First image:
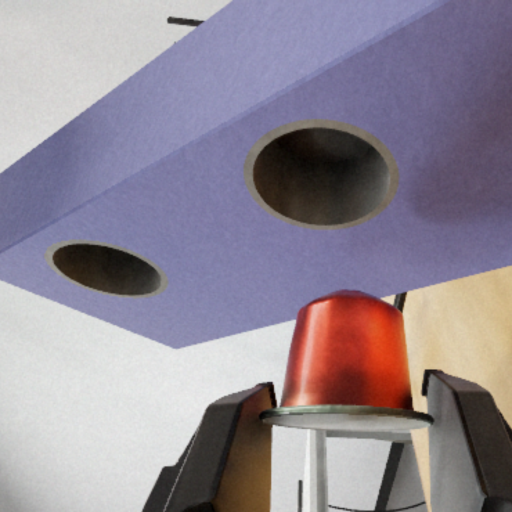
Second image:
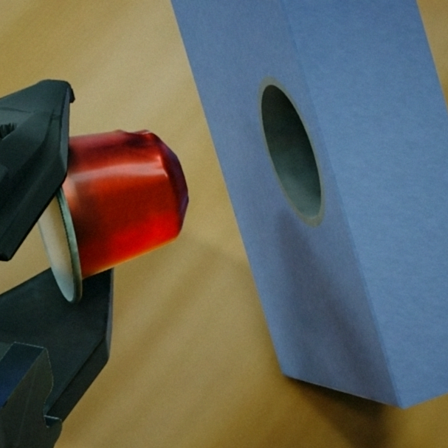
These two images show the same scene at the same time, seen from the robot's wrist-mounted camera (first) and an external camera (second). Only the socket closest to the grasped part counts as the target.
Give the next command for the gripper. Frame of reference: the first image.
Swing the grasped part's tail end 6° to the near side, pivoting on its leading end. Shift the grasped part 6.4 mm left and 10.7 mm to the near side. Then guide it straight in.
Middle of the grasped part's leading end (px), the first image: [349, 299]
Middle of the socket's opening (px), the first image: [321, 183]
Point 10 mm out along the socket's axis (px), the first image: [320, 228]
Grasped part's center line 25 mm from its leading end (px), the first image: [346, 413]
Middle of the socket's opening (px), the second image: [290, 151]
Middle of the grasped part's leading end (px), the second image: [180, 179]
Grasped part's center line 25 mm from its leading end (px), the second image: [59, 210]
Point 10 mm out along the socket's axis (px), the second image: [244, 167]
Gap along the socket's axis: 19.6 mm
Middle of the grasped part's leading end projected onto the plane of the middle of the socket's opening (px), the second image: [270, 149]
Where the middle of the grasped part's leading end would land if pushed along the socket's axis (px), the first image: [350, 217]
